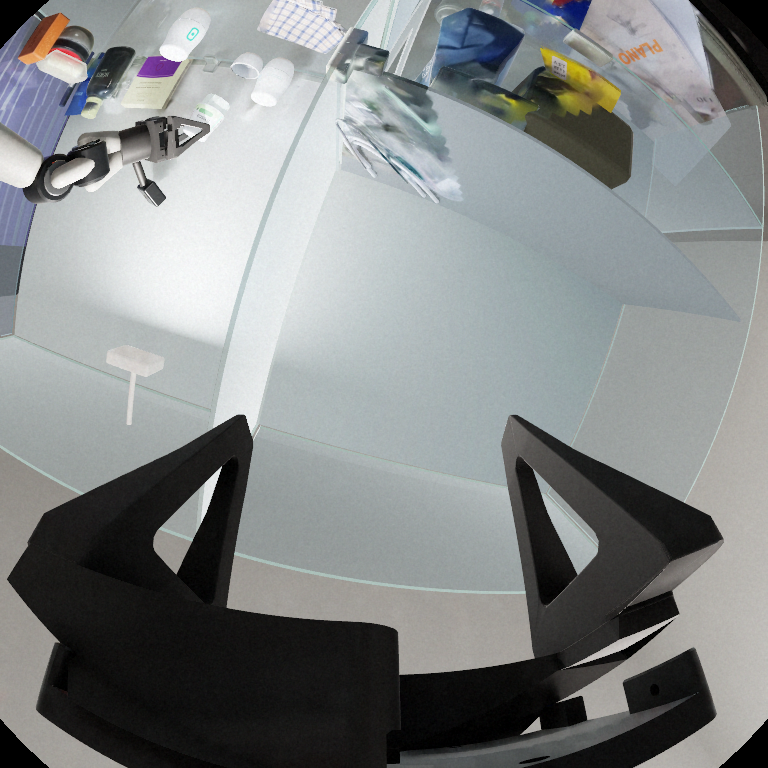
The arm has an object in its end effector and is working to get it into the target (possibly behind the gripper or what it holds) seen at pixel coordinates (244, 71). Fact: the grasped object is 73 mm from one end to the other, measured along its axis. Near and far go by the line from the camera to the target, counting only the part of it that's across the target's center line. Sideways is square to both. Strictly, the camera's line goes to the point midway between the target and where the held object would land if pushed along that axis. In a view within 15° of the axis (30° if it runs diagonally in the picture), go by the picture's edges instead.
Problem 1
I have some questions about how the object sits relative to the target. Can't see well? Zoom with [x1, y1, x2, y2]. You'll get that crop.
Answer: [170, 30, 300, 160]
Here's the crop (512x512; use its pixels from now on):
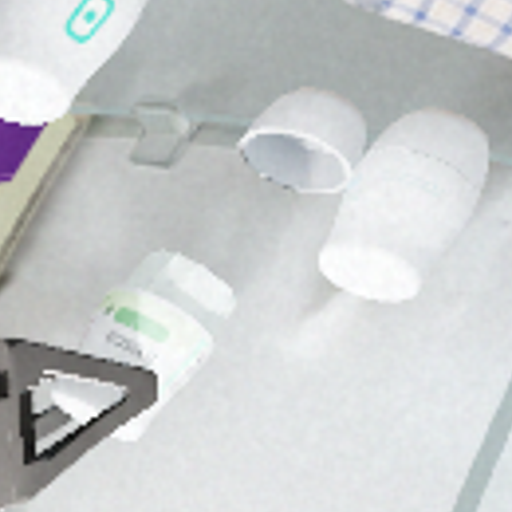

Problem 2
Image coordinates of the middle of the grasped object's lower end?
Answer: (192, 279)

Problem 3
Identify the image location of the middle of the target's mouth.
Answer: (294, 162)

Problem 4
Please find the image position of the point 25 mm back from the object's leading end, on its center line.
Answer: (157, 325)

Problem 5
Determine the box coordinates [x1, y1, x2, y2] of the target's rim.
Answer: [244, 132, 345, 190]

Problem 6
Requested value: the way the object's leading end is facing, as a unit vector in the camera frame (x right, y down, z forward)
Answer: [0.51, -0.84, -0.16]

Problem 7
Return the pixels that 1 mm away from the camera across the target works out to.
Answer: 1.1

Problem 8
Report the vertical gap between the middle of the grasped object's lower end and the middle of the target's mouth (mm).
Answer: 68.5 mm

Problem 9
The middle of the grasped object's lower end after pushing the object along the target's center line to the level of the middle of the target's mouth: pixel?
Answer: (261, 155)

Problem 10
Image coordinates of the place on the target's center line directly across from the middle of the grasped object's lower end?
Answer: (226, 286)

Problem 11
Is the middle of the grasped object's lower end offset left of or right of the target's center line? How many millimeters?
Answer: Left, 15.0 mm

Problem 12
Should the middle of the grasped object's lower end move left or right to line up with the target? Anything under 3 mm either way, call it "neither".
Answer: Right

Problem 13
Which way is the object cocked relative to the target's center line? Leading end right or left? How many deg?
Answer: Right, 10 degrees
